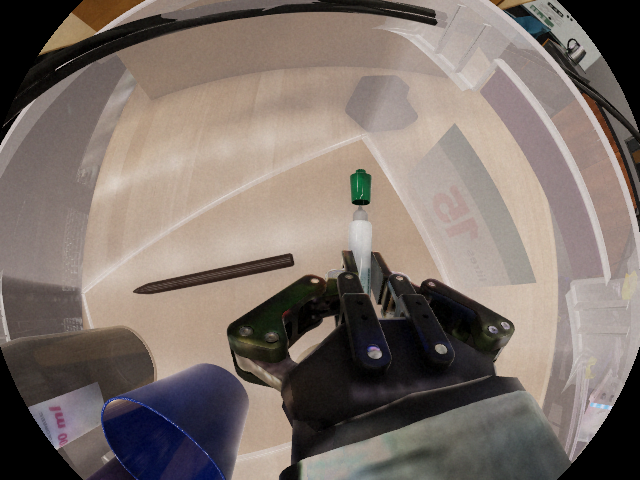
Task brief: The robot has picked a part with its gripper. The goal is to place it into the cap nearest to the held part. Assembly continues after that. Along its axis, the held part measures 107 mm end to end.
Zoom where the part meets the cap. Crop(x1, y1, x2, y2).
crop(320, 180, 420, 280)
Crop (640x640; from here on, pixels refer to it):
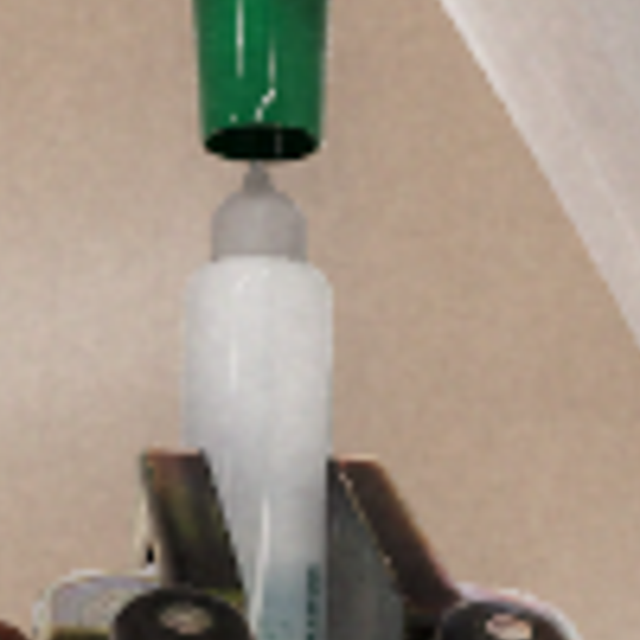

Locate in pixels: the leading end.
(257, 160)

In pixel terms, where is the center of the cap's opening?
(261, 144)

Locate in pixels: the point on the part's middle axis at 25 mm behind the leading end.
(257, 358)

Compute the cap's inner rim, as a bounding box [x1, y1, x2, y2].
[205, 125, 317, 162]

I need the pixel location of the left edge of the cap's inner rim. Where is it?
(205, 144)

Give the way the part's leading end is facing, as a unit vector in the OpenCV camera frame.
[0.06, -0.97, 0.25]

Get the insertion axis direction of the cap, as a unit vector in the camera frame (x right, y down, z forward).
[0.05, -0.98, 0.18]

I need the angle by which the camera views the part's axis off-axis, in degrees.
67

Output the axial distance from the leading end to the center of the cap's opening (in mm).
1.3

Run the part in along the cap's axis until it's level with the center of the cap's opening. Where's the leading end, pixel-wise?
(258, 150)

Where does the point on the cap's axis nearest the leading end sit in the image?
(261, 154)

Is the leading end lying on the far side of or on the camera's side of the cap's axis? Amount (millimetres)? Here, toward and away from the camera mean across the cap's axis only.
Can't tell exactly from this view: probably between 0.0 mm and 10.0 mm to the far side. I'd look again from closer, or from another side.

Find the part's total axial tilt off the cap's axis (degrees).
4
